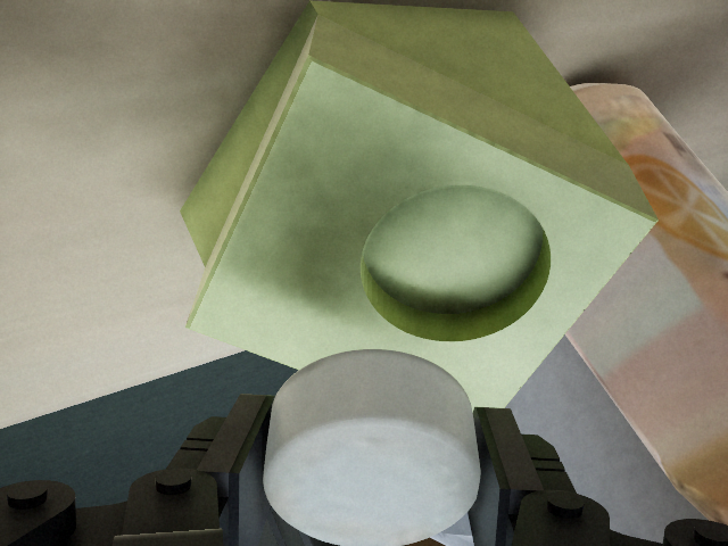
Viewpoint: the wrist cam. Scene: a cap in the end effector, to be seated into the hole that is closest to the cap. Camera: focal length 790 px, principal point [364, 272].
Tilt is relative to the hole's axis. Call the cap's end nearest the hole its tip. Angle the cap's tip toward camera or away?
away
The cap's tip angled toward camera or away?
toward
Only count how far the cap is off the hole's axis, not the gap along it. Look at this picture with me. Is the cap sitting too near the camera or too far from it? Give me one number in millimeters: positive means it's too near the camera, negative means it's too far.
-14.1 mm
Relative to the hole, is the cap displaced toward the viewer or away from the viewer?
Away from the viewer
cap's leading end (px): [371, 418]
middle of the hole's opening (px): [454, 268]
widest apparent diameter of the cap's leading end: 201 px
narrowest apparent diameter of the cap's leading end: 132 px
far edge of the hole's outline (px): [455, 341]
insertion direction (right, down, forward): [0.03, -0.57, 0.82]
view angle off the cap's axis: 50 degrees
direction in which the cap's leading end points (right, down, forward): [0.00, -0.64, 0.77]
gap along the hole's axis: 29.2 mm
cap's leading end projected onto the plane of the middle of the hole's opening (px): [373, 323]
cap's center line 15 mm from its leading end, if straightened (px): [369, 479]
